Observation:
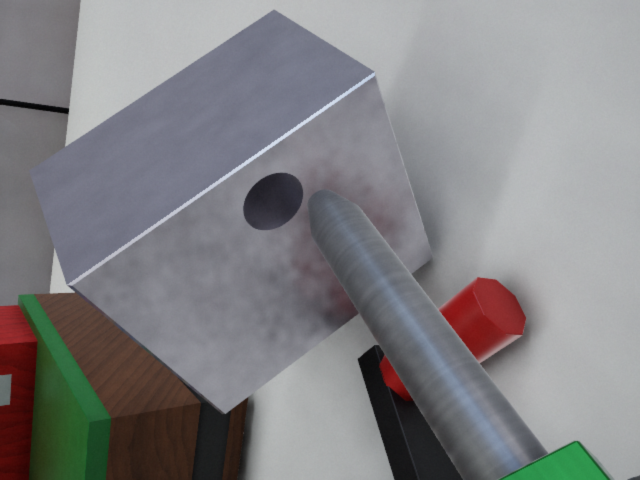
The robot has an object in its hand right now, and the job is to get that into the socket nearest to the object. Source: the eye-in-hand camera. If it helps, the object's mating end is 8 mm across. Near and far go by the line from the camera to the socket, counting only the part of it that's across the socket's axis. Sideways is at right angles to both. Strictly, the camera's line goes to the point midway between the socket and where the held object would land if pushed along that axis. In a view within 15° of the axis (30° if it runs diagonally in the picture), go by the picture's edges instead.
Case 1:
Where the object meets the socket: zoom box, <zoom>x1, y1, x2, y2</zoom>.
<zoom>110, 40, 470, 400</zoom>
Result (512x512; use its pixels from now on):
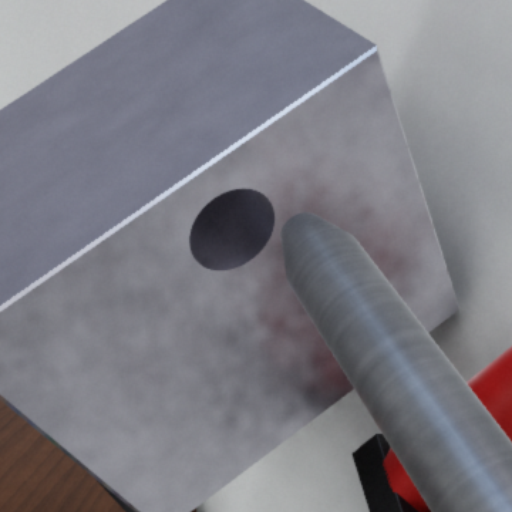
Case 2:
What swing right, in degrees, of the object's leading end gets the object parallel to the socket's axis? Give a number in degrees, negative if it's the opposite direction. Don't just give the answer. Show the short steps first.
Leading end at [299, 229]
30 mm back along its center line: [449, 445]
If it were straight, that would be at [489, 419]
The difference has a component of 46.3 px left
At about 12.72 px/mm, that's 46.3 / 12.72 = 3.6 mm
Its rear end leans asin(3.6 / 30) = 7° that way, so its leading end points right
Final answer: -7
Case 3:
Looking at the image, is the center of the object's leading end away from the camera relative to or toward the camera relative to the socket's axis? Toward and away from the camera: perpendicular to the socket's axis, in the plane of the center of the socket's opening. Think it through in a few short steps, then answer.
Leading end at [299, 229], socket at [233, 230]
Gap along the axis ≈ 10.3 mm
Pushed straight in, it lands at [254, 183]
Its miss has a component of 20.5 px toward the camera
Scale that way ≈ 6.67 px/mm
Offset = 20.5 / 6.67 = 3.1 mm
Final answer: Toward
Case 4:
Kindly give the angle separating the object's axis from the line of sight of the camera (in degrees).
43°
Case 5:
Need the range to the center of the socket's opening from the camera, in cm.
9.4 cm
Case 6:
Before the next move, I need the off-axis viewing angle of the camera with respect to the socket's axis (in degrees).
42°
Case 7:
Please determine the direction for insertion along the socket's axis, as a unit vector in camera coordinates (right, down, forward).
[-0.50, -0.55, 0.67]
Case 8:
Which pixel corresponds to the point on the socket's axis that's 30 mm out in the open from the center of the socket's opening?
[380, 397]
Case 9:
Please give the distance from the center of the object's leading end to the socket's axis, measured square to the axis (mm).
6.2 mm
